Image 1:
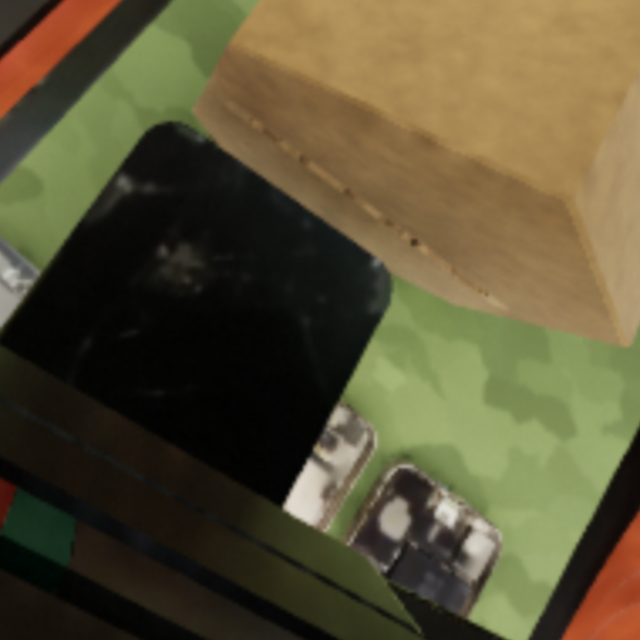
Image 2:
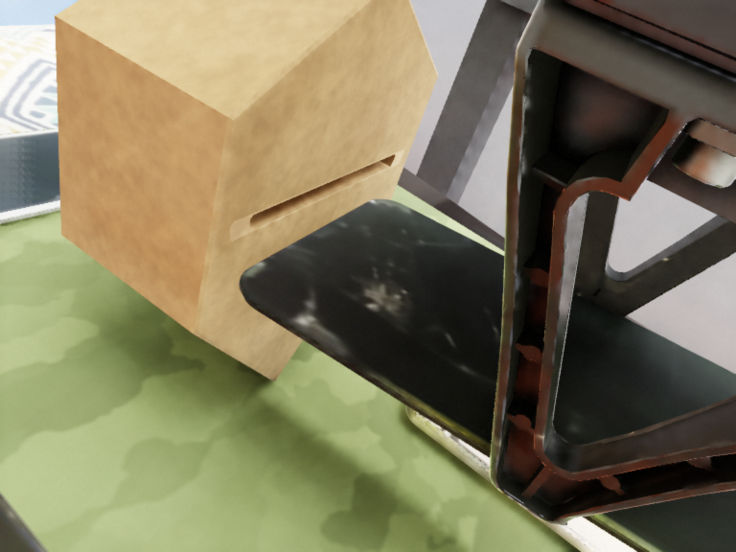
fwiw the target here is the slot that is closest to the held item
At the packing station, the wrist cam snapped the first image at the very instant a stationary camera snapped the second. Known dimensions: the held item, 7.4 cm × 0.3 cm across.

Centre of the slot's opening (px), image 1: [372, 211]
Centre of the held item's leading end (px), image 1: [287, 195]
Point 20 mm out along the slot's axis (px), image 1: [330, 280]
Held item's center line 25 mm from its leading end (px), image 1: [233, 283]
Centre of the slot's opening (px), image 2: [335, 186]
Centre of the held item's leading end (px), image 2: [317, 232]
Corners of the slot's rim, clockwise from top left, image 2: [251, 215], [395, 153], [391, 166], [247, 232]
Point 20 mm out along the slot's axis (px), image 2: [390, 218]
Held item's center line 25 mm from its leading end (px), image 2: [395, 275]
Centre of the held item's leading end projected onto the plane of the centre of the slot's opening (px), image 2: [292, 216]
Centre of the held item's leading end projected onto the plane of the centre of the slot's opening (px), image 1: [306, 168]
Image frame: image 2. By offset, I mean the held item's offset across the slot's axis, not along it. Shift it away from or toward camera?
Away
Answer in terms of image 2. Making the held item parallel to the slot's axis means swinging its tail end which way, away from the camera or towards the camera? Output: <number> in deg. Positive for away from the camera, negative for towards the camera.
0
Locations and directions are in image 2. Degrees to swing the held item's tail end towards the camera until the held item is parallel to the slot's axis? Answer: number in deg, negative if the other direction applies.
0
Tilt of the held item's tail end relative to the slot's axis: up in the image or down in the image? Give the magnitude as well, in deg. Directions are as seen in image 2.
3 degrees up
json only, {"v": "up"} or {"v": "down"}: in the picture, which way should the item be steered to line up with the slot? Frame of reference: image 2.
{"v": "up"}
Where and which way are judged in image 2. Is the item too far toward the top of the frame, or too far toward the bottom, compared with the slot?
Too far toward the bottom
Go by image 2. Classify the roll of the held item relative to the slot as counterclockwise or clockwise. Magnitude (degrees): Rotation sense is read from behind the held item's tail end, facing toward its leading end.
0 degrees
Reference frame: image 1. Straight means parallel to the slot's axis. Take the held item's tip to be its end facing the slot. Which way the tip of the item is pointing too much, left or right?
It points too much to the left.
